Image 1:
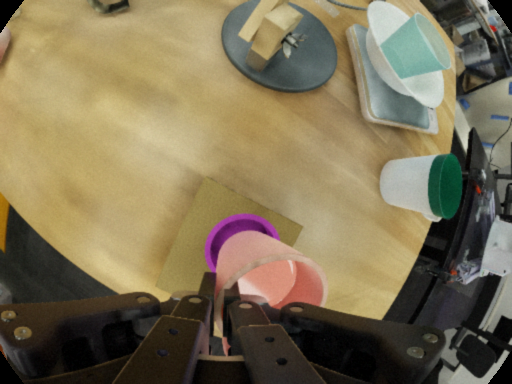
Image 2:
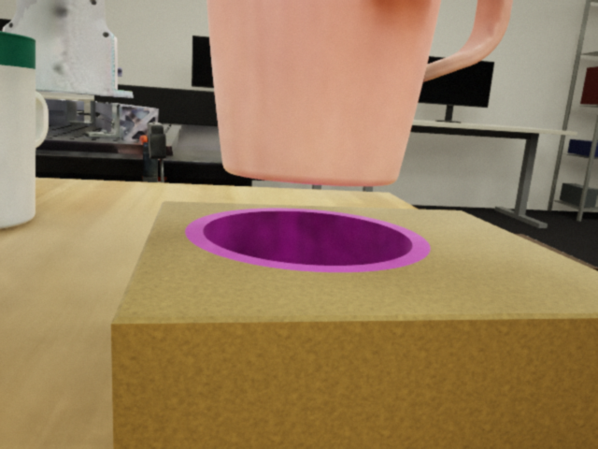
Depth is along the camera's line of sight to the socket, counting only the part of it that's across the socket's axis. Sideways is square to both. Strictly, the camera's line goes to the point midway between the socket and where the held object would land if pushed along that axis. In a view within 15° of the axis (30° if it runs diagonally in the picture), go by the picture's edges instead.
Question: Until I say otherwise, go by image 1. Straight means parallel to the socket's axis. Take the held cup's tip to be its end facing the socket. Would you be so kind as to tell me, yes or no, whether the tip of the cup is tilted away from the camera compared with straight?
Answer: No

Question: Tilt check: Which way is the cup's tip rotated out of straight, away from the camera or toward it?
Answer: The tip is rotated 3.0° toward the camera.

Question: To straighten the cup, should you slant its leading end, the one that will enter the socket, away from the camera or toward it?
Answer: away

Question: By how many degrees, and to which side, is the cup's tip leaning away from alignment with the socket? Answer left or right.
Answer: 1.5 degrees, left

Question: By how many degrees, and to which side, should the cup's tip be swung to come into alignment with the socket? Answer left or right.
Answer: 1.5 degrees, right

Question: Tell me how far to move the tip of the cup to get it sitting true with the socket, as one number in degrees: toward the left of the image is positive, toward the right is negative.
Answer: -1.5°
